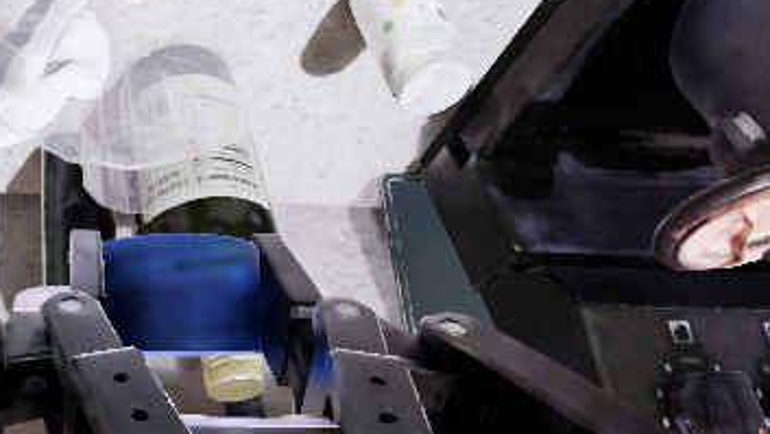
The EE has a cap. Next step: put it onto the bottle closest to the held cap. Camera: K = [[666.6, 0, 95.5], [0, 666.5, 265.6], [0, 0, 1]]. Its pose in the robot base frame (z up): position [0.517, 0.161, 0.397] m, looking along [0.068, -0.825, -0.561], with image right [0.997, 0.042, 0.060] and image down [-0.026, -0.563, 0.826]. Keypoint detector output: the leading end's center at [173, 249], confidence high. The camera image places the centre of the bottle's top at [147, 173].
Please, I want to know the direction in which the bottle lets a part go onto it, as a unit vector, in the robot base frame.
[0.00, 0.00, -1.00]
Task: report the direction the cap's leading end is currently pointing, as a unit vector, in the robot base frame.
[0.04, 0.42, -0.91]
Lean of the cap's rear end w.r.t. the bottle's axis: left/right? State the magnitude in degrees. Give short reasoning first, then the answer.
Leading end at [173, 249]
20 mm back along its center line: [174, 328]
If it were straight, that would be at [184, 318]
The difference has a component of 10.9 px left
At about 4.15 px/mm, that's 10.9 / 4.15 = 2.6 mm
Its rear end leans asin(2.6 / 20) = 7° that way, so its leading end points right
Final answer: Left, 7 degrees
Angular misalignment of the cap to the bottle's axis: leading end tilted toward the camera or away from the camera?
Toward
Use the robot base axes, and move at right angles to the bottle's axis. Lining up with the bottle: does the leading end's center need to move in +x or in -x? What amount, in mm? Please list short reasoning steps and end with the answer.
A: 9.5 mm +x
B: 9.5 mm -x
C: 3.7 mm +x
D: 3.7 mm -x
Move right ≈ -3.9 mm, along [0.98, 0.21, 0.00]
Move away from the camera ≈ 0.7 mm, along [0.21, -0.98, 0.00]
x: -3.9 × 0.98 + 0.7 × 0.21 = -3.7 mm
Final answer: D
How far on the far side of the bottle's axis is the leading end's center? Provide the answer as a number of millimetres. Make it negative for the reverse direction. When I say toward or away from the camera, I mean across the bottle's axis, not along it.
-0.7
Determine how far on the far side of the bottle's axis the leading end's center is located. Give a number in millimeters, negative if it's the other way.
-0.7
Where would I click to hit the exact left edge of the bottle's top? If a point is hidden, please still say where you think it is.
[82, 183]
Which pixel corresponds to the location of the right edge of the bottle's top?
[213, 162]
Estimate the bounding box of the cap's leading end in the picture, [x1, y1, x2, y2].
[90, 232, 258, 263]
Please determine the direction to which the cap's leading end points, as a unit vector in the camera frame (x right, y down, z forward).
[0.01, -0.99, 0.16]
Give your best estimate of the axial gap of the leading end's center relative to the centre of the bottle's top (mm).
27.3 mm
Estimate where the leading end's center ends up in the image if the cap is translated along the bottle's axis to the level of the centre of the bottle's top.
[161, 169]
